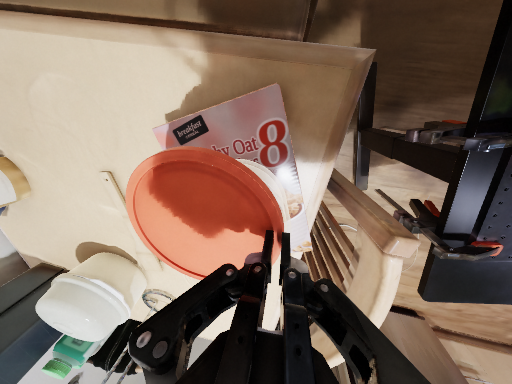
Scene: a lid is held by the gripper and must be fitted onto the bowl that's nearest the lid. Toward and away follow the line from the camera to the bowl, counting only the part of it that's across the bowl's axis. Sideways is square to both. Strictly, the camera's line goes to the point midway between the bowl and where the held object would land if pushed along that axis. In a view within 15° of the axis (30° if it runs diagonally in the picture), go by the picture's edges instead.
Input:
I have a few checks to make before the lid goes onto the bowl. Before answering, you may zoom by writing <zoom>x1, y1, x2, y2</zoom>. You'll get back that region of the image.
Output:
<zoom>80, 20, 380, 320</zoom>
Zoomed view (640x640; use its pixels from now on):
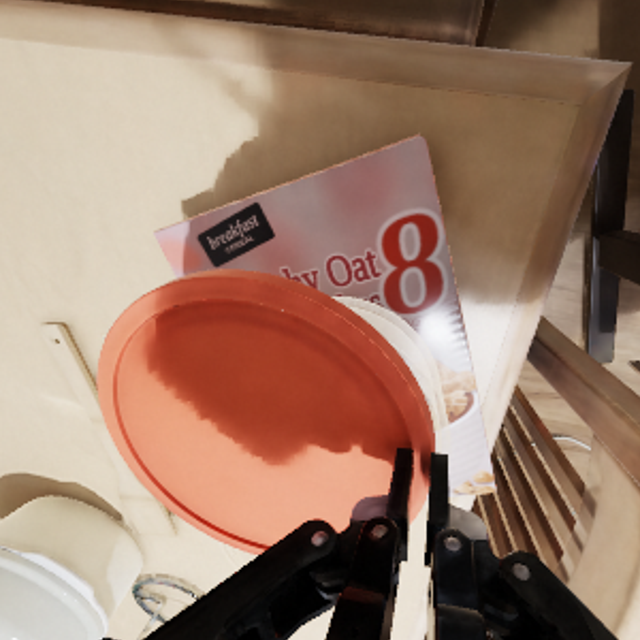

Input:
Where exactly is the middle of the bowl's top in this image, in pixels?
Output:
[318, 444]

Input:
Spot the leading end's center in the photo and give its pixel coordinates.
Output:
[266, 438]

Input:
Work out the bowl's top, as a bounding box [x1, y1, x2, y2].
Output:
[195, 321, 449, 534]

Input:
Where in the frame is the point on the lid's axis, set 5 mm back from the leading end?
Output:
[262, 445]

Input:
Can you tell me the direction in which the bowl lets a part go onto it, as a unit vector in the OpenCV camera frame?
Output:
[0.16, -0.45, 0.88]

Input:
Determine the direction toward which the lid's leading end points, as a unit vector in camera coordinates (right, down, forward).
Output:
[0.17, -0.45, 0.88]

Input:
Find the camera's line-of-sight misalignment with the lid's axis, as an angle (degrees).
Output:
47°

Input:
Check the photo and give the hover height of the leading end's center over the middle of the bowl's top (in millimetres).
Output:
28.2 mm

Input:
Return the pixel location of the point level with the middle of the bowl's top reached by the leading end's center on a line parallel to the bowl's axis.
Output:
[288, 406]

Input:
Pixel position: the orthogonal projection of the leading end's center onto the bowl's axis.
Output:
[301, 480]

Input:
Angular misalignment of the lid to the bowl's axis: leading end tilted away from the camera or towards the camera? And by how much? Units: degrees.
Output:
Towards, 1°

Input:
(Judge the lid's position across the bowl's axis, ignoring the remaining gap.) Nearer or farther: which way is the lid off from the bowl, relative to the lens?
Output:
Nearer

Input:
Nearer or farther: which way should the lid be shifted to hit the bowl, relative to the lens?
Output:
Farther
